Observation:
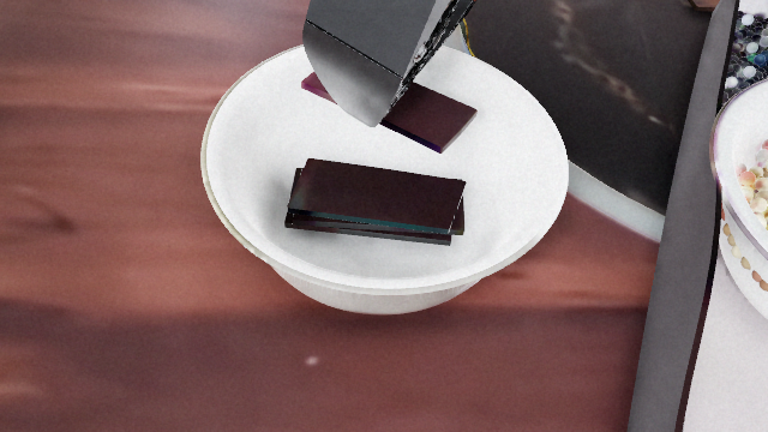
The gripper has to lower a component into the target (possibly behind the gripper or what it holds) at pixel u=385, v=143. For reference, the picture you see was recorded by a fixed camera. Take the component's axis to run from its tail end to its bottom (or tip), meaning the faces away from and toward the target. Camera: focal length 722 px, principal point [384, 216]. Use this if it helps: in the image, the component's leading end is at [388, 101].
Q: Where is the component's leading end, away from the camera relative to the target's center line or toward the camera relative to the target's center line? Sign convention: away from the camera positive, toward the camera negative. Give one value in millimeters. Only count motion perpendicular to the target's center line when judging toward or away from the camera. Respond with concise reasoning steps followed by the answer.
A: Bottom at [388, 101], target at [385, 143]
Gap along the axis ≈ 3.3 mm
Pushed straight in, it lands at [387, 109]
Its miss has a component of 34.2 px away from the camera
Scale that way ≈ 2.17 px/mm
Offset = 34.2 / 2.17 = 15.8 mm
=> 15.8

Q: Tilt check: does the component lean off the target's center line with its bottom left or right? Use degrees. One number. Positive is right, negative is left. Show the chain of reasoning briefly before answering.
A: Bottom at [388, 101]
10 mm back along its center line: [390, 76]
If it were straight, that would be at [390, 75]
The difference has a component of 0.3 px right
At about 3.29 px/mm, that's 0.3 / 3.29 = 0.1 mm
Its tail end leans asin(0.1 / 10) = 1° that way, so its bottom points left
=> -1

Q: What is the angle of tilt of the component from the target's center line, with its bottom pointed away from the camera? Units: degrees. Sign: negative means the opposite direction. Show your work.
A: If it were straight, the component would be seen about 50° from end-on
It's seen about 50° from end-on
Its tail end leans 50 - 50 = 0°
=> 0

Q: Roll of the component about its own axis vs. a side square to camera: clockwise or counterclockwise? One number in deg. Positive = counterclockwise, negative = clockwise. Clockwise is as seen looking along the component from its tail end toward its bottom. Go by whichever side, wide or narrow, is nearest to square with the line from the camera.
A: -28
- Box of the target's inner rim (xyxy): [217, 42, 551, 278]
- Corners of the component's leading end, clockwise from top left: [300, 87], [339, 53], [477, 115], [443, 155]
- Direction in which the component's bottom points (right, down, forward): [-0.07, 0.65, 0.76]
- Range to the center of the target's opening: 22.0 cm
